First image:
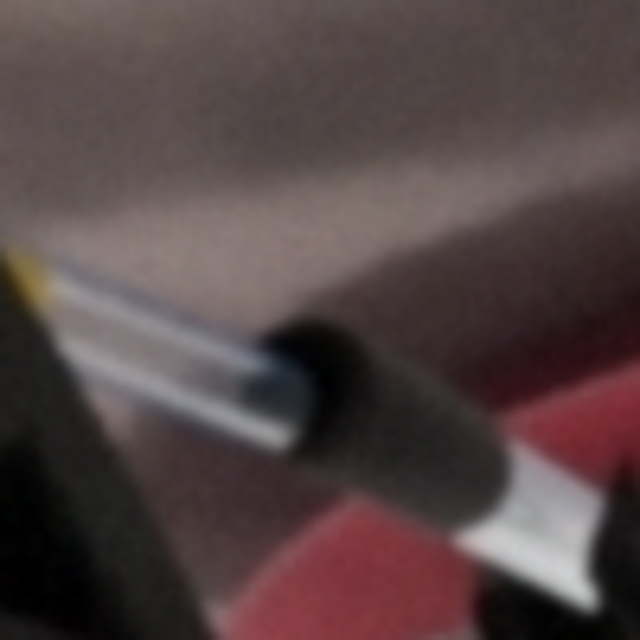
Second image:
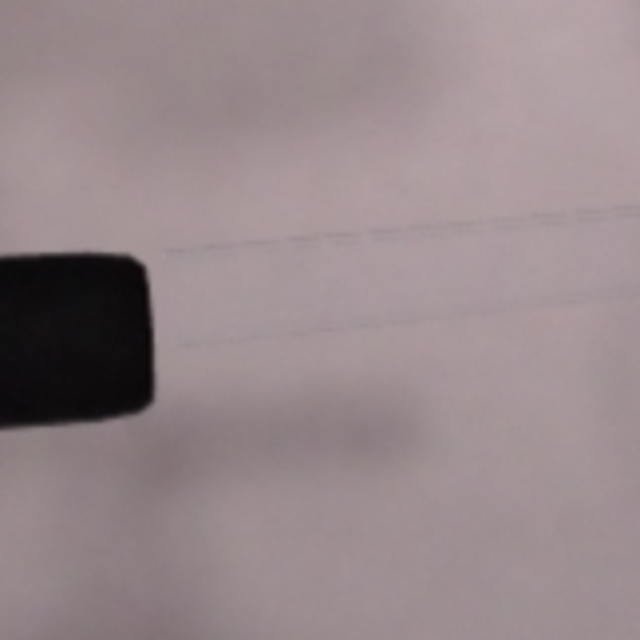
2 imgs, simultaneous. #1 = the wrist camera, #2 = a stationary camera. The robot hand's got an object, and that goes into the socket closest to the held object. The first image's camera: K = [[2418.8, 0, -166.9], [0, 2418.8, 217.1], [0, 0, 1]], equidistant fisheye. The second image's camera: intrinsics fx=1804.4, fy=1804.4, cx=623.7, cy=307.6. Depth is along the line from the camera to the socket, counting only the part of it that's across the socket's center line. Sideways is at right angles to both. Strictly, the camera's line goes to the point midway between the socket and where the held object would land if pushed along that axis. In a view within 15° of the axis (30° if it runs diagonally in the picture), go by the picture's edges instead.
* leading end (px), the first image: (273, 403)
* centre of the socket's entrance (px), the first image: (296, 382)
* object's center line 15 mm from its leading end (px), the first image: (158, 356)
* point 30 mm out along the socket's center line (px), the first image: (48, 229)
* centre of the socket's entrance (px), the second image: (146, 334)
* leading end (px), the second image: (168, 300)
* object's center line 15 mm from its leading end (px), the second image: (428, 272)
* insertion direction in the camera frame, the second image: [-0.93, 0.04, -0.35]
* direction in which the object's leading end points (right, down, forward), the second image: [-0.94, 0.11, -0.31]
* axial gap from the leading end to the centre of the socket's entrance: 1.3 mm
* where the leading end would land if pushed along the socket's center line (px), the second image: (145, 300)
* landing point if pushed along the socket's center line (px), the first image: (282, 409)

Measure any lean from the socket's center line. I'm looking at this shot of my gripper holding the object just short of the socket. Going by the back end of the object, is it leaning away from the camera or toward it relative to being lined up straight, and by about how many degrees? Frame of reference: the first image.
Toward the camera, 3°

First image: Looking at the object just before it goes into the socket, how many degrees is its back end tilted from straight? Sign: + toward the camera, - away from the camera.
+3°

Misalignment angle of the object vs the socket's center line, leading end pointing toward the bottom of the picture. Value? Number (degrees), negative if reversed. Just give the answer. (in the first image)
-4

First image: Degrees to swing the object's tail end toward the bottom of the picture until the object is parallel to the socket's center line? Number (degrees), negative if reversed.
-4

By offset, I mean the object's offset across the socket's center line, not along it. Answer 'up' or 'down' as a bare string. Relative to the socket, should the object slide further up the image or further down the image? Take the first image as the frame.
up

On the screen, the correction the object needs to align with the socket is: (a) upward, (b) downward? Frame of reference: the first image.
(a) upward

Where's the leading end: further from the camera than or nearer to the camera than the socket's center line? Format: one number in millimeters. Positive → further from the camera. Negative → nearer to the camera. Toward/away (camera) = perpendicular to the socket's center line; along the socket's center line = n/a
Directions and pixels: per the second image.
-0.1
